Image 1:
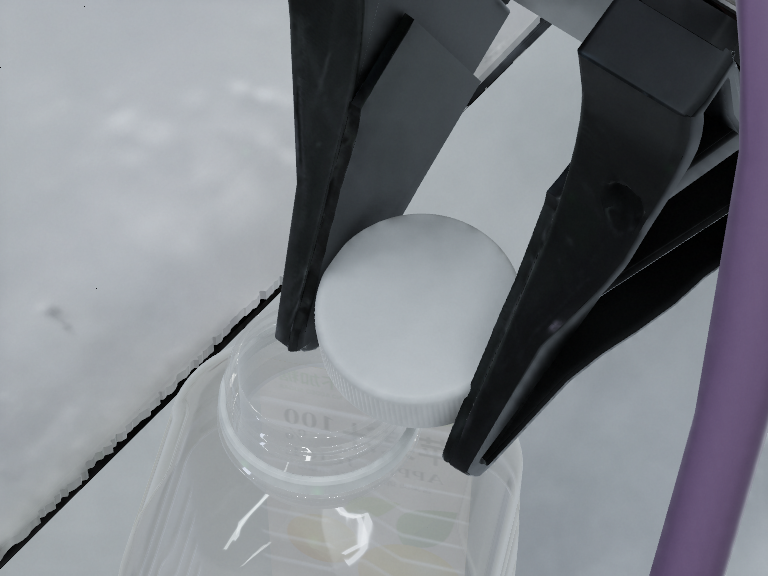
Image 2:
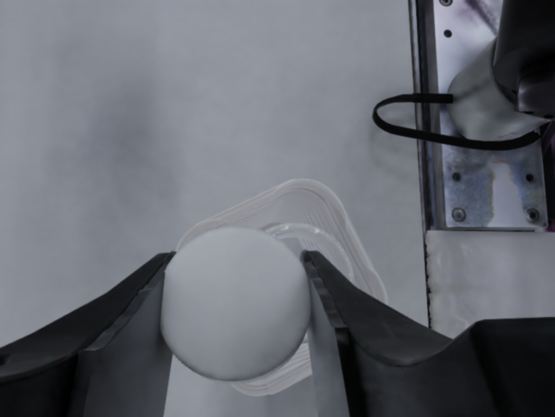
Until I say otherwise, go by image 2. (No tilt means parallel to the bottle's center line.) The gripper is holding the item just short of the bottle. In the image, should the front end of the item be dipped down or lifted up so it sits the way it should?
up

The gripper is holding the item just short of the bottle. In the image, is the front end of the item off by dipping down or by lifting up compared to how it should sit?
down

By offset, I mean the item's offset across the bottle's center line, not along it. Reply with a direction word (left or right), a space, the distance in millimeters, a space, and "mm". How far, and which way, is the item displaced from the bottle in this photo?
left 20.1 mm

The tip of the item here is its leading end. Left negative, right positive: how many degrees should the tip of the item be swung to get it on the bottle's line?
-4.0°

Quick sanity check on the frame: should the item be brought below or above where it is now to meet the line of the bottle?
Above
